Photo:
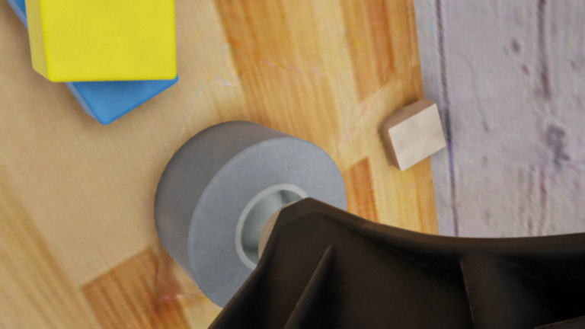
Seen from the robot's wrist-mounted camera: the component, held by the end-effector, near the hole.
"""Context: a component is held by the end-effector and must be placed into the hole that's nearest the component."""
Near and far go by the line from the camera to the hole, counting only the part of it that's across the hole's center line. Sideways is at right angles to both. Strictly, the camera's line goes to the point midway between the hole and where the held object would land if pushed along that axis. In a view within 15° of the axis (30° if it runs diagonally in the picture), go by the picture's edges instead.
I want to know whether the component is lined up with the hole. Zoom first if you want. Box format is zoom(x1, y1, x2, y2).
zoom(160, 130, 350, 320)
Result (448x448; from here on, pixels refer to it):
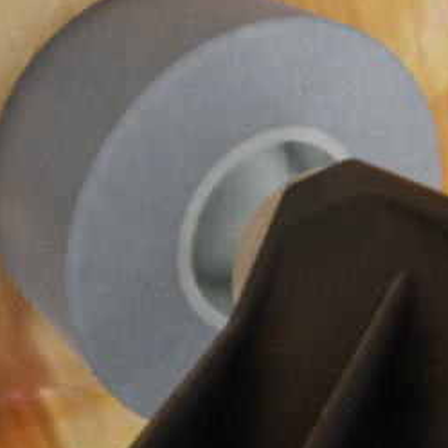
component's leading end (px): [325, 265]
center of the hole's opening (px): [276, 232]
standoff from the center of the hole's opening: 21.0 mm
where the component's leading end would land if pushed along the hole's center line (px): [251, 216]

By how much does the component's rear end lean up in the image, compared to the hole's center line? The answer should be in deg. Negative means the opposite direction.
1

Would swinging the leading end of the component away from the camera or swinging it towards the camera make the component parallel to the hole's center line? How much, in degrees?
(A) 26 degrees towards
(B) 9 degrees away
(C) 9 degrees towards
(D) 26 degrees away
C

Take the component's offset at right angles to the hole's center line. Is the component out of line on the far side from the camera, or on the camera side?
On the camera side, 6.3 mm.
